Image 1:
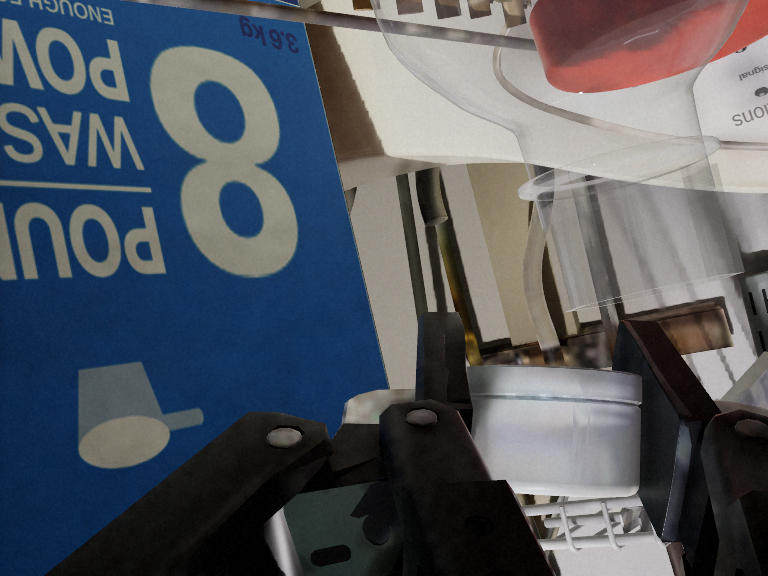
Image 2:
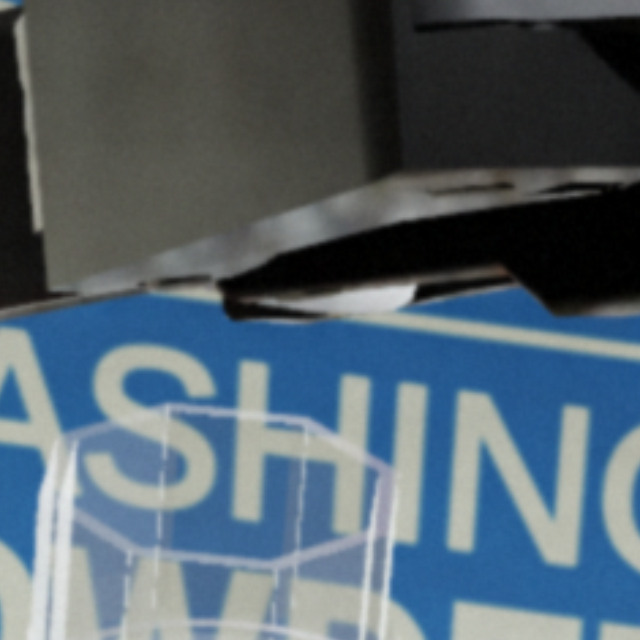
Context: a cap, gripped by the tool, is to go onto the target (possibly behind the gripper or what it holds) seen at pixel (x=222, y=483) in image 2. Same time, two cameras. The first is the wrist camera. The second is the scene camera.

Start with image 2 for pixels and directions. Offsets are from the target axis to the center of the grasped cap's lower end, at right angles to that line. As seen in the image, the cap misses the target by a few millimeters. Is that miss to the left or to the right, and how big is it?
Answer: To the left, 2.4 mm
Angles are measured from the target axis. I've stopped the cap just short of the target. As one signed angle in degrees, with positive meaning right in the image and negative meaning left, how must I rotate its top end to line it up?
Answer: -13.1°
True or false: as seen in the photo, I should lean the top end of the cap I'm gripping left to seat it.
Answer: True
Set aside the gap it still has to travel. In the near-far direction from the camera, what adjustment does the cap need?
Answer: Move it nearer the camera.
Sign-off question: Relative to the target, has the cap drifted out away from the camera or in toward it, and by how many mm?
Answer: Out away from the camera, 23.8 mm
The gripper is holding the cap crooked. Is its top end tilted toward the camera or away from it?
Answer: away
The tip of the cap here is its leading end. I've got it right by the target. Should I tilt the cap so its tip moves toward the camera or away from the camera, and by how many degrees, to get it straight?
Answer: Tip away from the camera, 7.8°
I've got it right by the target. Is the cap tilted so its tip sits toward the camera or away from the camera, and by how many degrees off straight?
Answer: Tip toward the camera, 7.8°
